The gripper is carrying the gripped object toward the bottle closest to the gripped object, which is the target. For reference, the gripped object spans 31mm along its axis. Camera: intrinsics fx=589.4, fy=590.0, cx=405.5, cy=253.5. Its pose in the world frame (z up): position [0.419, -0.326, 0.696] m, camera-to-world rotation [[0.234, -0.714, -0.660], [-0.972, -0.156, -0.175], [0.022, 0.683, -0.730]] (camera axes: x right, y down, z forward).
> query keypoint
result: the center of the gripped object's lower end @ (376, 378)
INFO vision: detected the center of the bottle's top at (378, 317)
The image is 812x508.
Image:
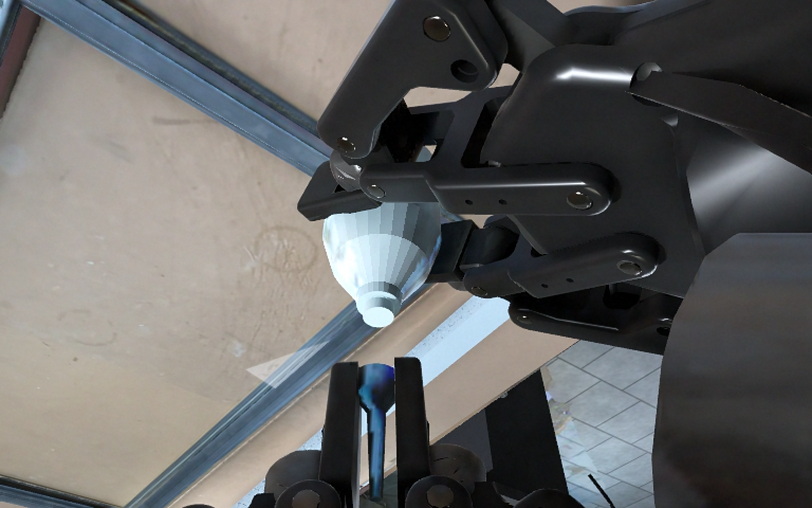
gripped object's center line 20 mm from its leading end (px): (375, 450)
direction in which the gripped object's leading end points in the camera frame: [-0.02, -0.70, 0.72]
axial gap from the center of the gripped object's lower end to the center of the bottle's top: 22.4 mm
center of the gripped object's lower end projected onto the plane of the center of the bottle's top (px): (377, 312)
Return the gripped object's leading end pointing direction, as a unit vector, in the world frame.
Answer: [0.02, 0.00, -1.00]
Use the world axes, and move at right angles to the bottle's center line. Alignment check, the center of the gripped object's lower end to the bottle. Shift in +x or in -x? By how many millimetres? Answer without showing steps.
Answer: 1.9 mm -x
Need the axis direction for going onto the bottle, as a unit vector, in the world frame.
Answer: [0.00, 0.00, -1.00]
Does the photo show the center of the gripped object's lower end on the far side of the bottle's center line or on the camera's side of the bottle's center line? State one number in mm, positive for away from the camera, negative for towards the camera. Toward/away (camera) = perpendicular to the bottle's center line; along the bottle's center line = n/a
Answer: -1.9
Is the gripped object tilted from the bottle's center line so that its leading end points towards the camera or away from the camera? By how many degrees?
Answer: 1° towards
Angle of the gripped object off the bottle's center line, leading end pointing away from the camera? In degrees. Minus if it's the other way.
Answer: -1
